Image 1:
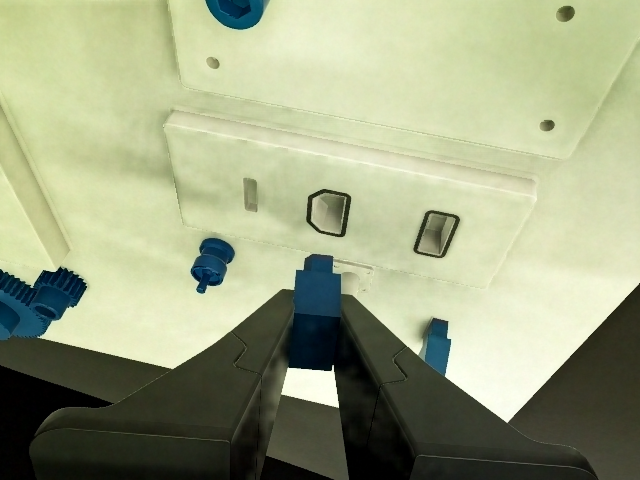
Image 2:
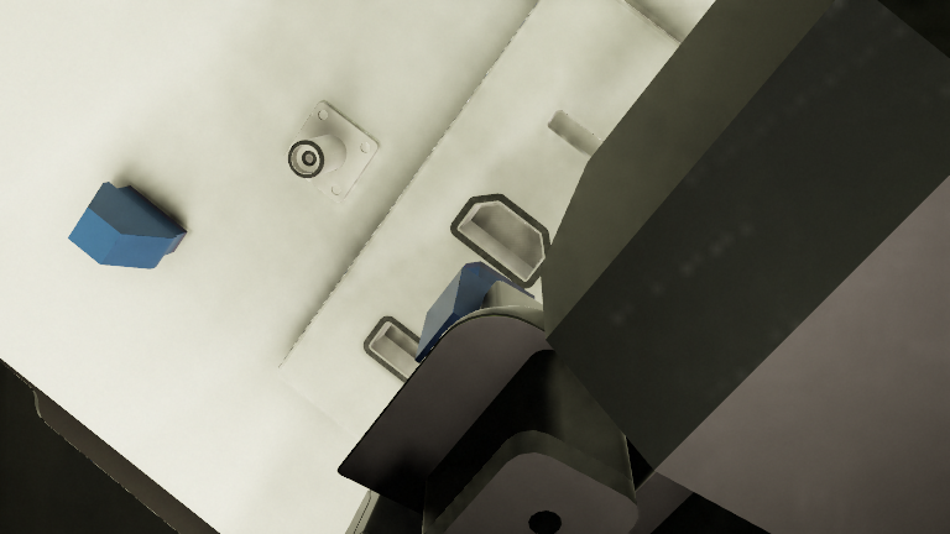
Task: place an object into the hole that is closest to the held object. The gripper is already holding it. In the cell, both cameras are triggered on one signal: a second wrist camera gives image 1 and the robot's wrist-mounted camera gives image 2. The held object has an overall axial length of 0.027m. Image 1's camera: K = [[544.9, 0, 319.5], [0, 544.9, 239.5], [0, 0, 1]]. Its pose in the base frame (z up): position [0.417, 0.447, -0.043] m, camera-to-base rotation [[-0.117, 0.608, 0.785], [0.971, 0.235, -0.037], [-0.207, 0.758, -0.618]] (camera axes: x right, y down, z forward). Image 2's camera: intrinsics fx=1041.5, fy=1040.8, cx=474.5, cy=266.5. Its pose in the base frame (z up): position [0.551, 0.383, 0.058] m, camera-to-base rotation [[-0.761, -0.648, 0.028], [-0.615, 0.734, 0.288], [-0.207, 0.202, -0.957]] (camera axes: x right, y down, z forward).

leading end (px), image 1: [316, 275]
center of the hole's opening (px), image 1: [327, 213]
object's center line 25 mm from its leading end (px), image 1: [313, 339]
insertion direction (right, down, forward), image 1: [0.21, -0.76, 0.62]
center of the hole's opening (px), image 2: [505, 237]
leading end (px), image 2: [496, 293]
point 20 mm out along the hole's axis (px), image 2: [487, 254]
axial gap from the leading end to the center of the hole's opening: 30.6 mm
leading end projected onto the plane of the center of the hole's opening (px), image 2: [522, 262]
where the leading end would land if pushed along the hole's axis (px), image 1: [335, 202]
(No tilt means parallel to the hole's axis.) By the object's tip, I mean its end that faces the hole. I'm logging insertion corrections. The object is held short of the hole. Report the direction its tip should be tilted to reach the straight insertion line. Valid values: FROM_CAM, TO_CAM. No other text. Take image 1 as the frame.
TO_CAM
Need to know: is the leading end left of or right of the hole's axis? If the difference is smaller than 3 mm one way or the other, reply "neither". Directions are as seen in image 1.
neither
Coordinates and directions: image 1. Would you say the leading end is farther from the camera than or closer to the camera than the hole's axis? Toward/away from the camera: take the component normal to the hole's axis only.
closer
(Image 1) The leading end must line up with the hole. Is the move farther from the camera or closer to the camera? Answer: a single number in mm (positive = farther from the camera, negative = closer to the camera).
6.5
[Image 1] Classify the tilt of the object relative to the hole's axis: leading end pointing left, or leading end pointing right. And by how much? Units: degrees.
left, 7.8 degrees
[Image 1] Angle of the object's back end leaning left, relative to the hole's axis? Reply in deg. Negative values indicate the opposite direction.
-7.8
